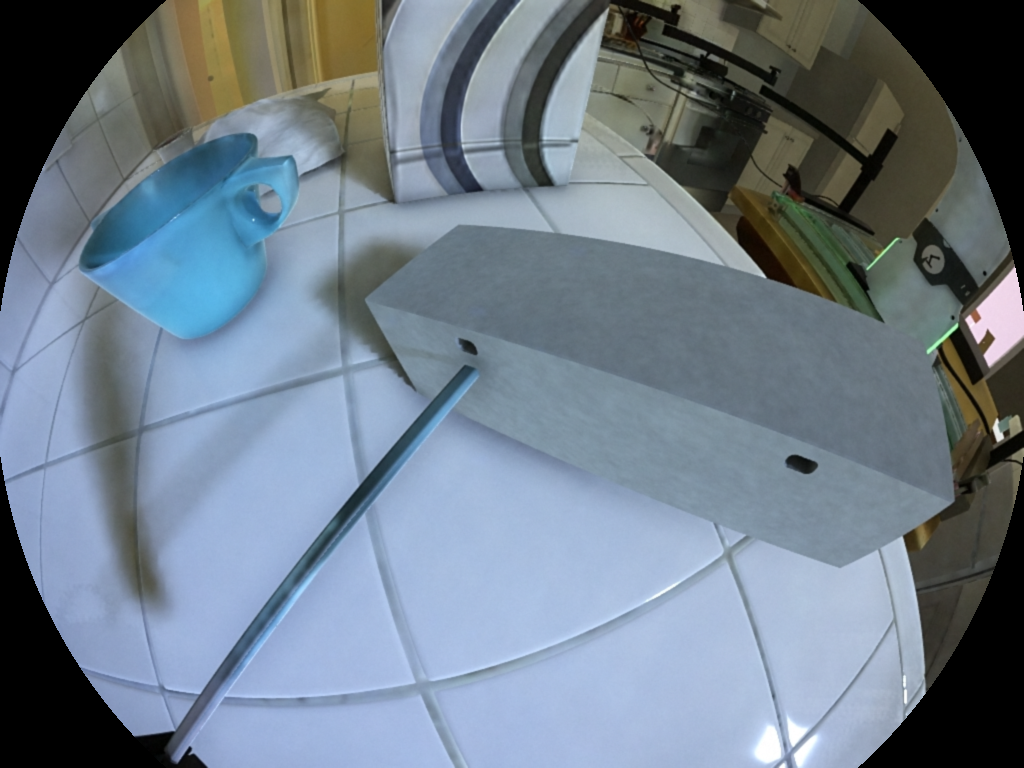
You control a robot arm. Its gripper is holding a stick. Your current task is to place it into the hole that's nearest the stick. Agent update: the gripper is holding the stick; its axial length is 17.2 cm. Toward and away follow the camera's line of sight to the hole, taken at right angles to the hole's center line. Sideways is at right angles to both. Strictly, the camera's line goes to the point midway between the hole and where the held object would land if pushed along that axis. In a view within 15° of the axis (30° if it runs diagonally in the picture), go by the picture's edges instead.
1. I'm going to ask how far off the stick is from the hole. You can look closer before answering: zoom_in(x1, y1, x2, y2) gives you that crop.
zoom_in(380, 320, 540, 480)
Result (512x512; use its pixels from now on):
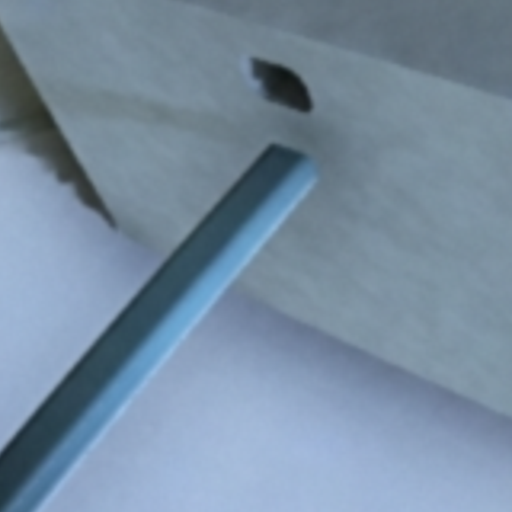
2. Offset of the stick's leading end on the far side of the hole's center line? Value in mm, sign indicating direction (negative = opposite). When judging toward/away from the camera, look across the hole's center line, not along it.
+3
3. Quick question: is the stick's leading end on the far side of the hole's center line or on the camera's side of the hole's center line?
far side
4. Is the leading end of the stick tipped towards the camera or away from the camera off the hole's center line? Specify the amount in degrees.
3° away
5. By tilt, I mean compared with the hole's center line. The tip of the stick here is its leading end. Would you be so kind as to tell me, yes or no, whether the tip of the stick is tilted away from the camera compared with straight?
Yes
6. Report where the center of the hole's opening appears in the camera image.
[275, 83]
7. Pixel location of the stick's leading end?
[293, 161]
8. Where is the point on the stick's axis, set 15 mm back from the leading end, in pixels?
[163, 311]
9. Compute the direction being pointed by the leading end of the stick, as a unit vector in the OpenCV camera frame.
[0.53, -0.68, 0.51]
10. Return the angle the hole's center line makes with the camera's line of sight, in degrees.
62
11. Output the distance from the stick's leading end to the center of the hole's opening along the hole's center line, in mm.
2
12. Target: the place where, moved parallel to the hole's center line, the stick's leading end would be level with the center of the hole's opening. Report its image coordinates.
[309, 142]
